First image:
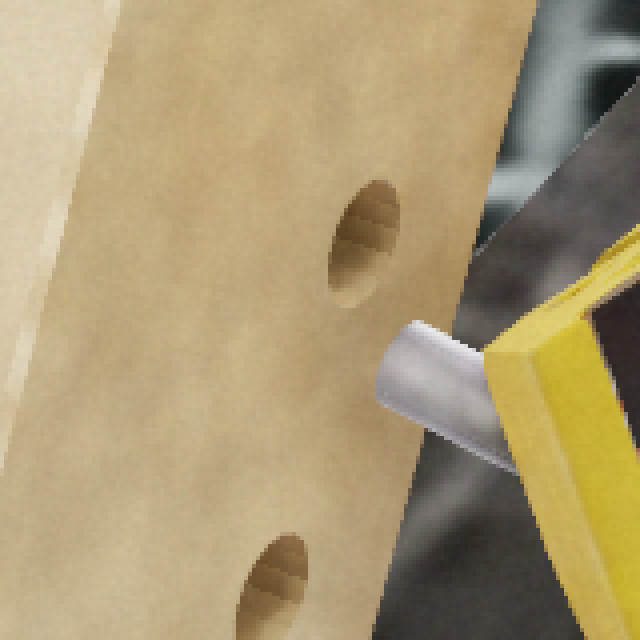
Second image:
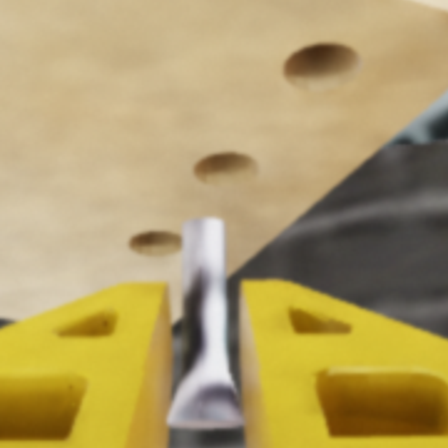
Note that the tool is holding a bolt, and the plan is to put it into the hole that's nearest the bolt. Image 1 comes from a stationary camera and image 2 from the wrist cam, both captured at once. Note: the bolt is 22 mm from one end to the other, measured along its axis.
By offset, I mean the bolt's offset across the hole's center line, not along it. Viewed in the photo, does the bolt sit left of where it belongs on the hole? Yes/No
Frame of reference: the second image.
Yes
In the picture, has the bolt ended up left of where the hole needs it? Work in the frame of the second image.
Yes
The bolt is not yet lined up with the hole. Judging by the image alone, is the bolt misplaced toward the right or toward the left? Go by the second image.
Toward the left
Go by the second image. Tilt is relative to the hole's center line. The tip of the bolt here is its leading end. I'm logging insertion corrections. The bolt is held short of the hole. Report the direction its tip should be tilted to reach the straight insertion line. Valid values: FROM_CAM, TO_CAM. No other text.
FROM_CAM
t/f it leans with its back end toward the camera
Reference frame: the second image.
false
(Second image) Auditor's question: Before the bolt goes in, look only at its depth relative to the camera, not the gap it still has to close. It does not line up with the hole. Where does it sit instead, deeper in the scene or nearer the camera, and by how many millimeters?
Deeper in the scene, 5.1 mm
